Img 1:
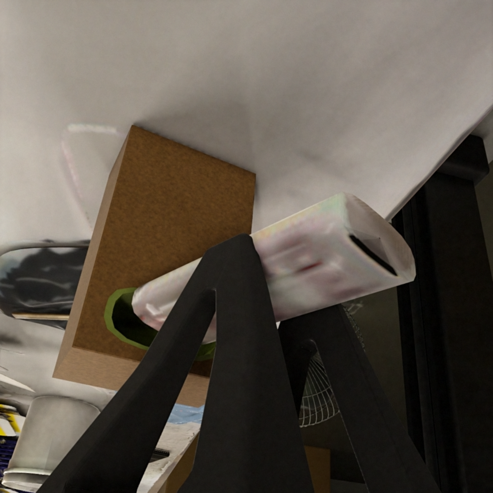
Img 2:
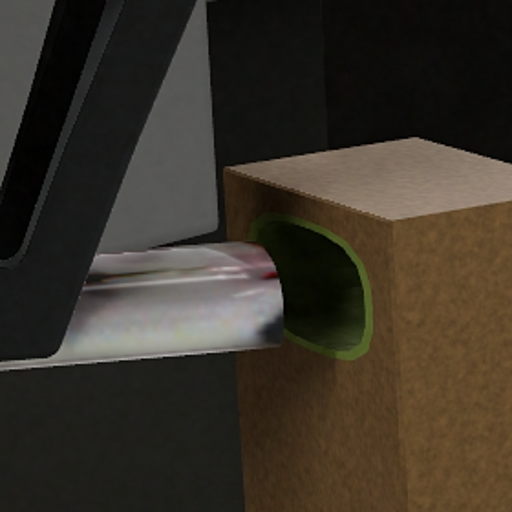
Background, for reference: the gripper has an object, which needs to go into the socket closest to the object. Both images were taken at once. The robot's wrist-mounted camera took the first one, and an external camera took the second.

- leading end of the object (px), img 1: (173, 316)
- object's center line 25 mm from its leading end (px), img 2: (102, 306)
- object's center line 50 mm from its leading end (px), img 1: (299, 268)
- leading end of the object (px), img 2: (267, 293)

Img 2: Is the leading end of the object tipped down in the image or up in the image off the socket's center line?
down
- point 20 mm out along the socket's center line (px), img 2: (190, 306)

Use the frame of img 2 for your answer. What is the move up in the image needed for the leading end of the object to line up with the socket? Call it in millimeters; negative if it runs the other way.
0.0
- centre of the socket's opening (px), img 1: (167, 324)
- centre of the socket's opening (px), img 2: (308, 285)
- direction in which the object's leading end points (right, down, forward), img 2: [0.98, -0.08, 0.20]
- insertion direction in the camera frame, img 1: [-0.46, 0.45, 0.77]

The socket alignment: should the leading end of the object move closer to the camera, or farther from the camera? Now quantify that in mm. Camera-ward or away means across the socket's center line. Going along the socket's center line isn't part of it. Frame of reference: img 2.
farther, 0.4 mm

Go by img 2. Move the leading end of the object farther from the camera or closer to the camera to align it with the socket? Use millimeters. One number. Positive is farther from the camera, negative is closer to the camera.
0.4
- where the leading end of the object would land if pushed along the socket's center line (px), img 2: (309, 285)
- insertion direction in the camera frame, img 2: [0.86, -0.16, 0.49]
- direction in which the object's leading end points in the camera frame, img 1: [-0.71, 0.32, 0.63]

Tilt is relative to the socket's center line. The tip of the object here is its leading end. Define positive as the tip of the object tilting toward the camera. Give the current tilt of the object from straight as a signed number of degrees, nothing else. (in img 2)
18

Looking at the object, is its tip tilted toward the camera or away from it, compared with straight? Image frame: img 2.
toward
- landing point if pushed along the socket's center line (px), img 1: (165, 324)
